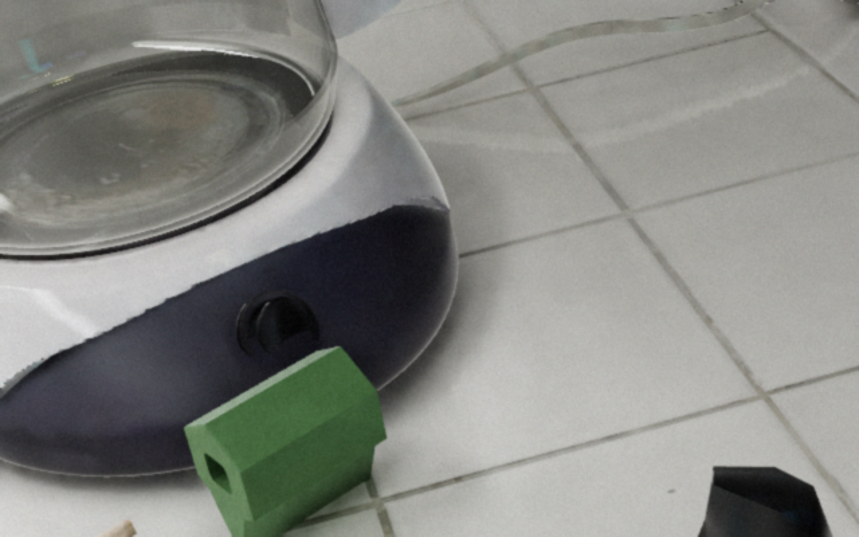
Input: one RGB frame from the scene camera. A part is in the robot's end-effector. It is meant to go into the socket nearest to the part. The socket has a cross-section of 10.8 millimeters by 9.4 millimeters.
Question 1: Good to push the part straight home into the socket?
No. Roll the part 27° clockwise, as seen from its rear end. Then slide it straight in.
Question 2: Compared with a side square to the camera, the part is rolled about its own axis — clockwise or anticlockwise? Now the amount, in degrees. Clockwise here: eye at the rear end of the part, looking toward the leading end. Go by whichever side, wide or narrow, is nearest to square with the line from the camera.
Unclear from this view: somewhere between 34° clockwise and 5° clockwise. A closer look or another angle would help.
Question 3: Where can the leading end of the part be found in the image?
(130, 526)
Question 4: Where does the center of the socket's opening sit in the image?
(218, 473)
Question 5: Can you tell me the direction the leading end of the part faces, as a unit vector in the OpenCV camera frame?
[0.76, -0.42, 0.49]
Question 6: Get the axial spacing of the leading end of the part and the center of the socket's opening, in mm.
25 mm
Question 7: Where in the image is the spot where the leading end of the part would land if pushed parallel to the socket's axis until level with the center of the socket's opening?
(218, 474)
